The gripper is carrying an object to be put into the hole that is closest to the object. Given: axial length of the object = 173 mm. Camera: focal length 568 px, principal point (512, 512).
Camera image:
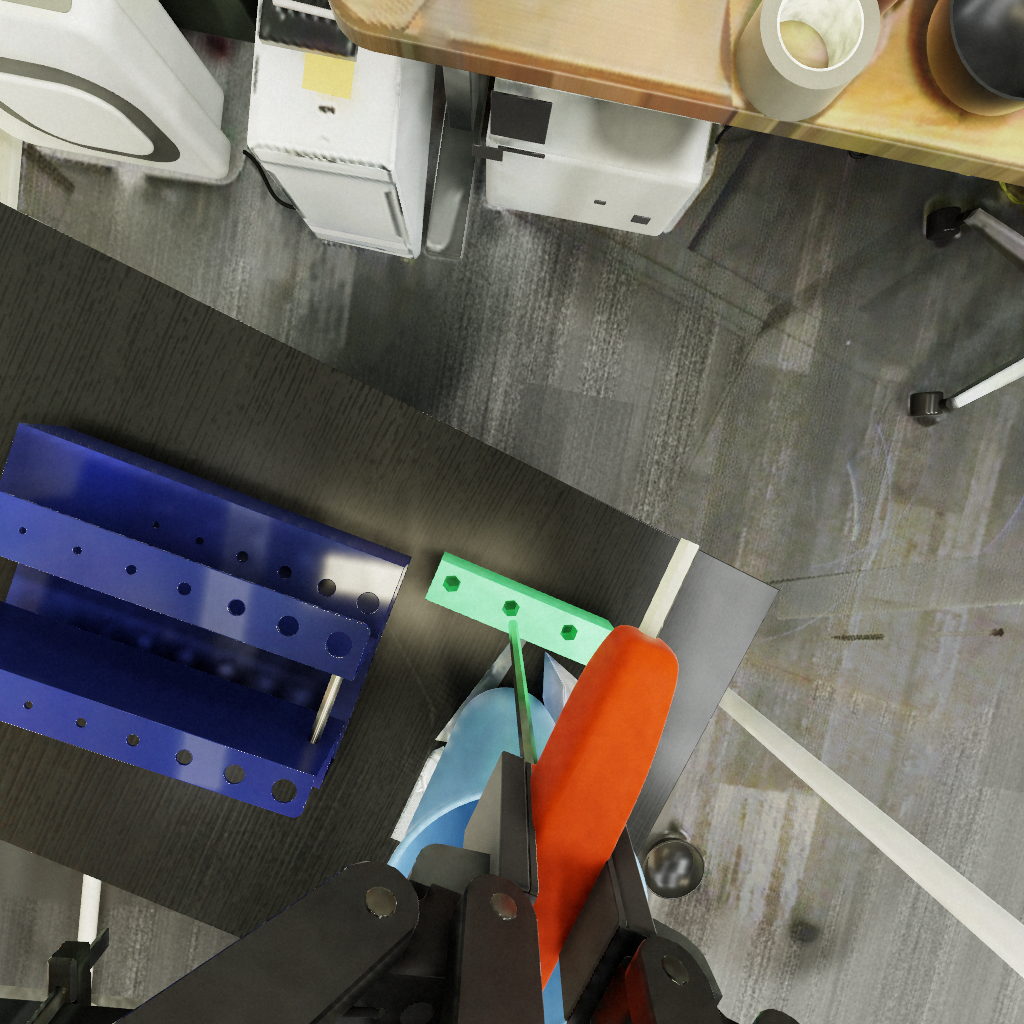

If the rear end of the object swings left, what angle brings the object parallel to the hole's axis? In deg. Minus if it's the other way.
0.6
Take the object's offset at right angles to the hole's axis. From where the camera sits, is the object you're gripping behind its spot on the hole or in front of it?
Behind
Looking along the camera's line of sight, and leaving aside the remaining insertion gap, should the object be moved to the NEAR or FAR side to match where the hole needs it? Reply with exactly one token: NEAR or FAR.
NEAR
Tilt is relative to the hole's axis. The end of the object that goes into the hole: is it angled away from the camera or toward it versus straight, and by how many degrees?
Away from the camera, 1.7°
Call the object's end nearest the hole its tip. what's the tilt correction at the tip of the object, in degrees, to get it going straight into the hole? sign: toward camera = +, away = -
+1.7°
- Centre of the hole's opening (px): (510, 608)
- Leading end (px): (512, 623)
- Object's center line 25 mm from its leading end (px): (515, 638)
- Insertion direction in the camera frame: [-0.05, -0.09, 0.99]
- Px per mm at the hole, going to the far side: 1.9
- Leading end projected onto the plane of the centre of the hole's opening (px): (511, 614)
